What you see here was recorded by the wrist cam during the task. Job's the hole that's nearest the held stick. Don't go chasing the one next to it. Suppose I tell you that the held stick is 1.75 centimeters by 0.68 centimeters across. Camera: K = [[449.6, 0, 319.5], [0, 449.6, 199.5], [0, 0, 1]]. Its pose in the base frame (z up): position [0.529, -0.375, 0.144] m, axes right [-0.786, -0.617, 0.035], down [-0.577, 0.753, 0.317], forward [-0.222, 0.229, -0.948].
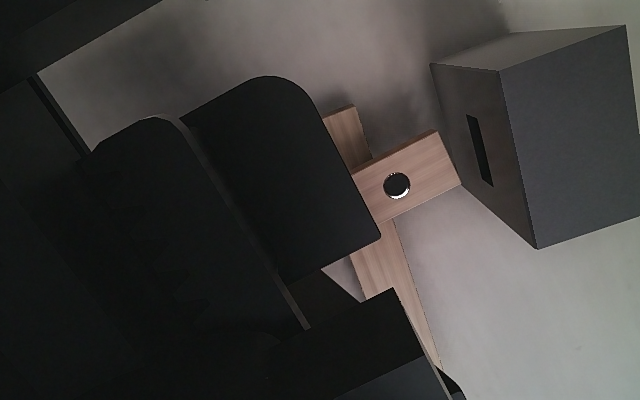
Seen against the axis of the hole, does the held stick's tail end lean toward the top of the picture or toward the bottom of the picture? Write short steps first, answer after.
Leading end at (447, 155)
20 mm back along its center line: (385, 186)
If it were straight, that would be at (382, 178)
The difference has a component of 9.0 px toward the bottom of the picture
At about 3.36 px/mm, that's 9.0 / 3.36 = 2.7 mm
Its tail end leans asin(2.7 / 20) = 8° that way, so its leading end points toward the top of the picture
=> Down
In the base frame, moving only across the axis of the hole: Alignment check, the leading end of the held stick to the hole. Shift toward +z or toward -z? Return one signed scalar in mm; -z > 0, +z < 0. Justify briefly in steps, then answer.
Move toward the bottom of the picture ≈ 1.8 mm, along [-0.80, 0.50, 0.32]
Move away from the viewer ≈ -12.9 mm, along [-0.27, 0.17, -0.95]
z: 1.8 × 0.32 + -12.9 × -0.95 = 12.8 mm
=> -12.8
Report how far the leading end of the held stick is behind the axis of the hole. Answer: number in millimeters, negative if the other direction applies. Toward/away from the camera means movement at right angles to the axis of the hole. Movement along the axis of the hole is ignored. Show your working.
Leading end at (447, 155), hole at (479, 150)
Gap along the axis ≈ 5.6 mm
Pushed straight in, it lands at (465, 148)
Its miss has a component of 12.9 px away from the viewer
Scale that way ≈ 1.0 px/mm
Offset = 12.9 / 1.0 = 12.9 mm
=> 12.9
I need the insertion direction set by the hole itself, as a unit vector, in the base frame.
[-0.53, -0.85, 0.00]
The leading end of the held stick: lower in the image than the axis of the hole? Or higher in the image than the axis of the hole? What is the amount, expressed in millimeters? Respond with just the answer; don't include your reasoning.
Higher, 1.8 mm
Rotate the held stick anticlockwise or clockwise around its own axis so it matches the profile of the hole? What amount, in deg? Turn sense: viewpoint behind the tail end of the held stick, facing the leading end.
Clockwise, 4 degrees
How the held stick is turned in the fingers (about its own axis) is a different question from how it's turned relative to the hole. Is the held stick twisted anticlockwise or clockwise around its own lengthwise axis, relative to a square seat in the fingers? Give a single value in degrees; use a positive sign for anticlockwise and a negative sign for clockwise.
3
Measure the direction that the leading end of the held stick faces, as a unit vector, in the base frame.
[-0.41, -0.91, -0.02]
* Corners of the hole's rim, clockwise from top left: (465, 113), (477, 118), (494, 188), (482, 179)
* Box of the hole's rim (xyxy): [465, 113, 494, 188]
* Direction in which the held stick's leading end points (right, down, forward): [0.89, -0.45, -0.10]
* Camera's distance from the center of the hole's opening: 12.7 cm
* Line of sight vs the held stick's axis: 79 degrees
